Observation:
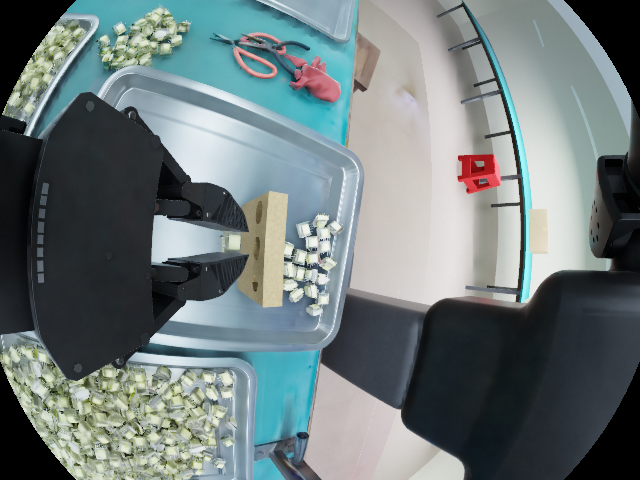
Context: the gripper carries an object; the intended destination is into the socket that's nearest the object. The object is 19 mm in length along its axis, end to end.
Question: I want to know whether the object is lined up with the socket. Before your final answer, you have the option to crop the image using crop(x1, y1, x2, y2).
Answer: crop(190, 200, 290, 300)
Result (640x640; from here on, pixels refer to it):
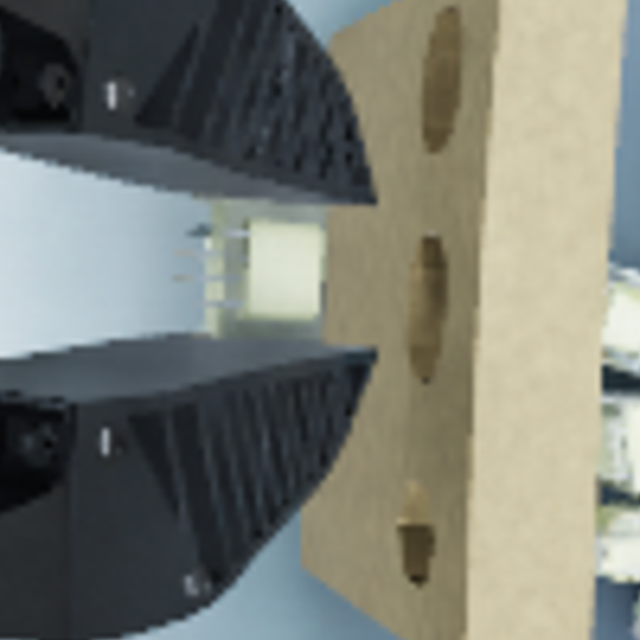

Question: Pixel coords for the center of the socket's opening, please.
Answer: [425, 307]

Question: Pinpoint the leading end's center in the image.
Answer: [317, 274]

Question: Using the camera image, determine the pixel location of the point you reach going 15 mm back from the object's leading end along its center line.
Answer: [210, 267]

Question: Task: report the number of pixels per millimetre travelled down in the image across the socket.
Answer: 7.2

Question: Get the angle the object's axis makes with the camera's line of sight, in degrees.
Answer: 67 deg

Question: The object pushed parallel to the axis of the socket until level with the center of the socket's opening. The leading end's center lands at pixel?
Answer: [446, 282]

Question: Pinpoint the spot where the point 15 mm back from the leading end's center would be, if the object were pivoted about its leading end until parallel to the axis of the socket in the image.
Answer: [206, 266]

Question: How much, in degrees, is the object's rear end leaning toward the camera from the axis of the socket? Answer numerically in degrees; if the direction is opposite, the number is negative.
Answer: 8

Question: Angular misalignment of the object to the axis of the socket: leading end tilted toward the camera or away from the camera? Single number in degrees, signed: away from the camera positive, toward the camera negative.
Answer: 8

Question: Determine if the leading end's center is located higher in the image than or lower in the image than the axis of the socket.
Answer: Higher

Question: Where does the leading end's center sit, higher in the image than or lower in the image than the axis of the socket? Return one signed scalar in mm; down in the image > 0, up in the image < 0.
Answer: -4

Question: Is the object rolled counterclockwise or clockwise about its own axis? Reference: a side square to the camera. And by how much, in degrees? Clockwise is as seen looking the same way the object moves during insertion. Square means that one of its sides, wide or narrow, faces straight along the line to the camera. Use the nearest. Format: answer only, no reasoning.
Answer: 0 deg

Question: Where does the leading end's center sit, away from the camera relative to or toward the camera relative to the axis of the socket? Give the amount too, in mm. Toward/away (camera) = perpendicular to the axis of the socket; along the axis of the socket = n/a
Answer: Unclear from this view: somewhere between 15 mm toward and 3 mm toward. I'd look again from closer, or from another side.
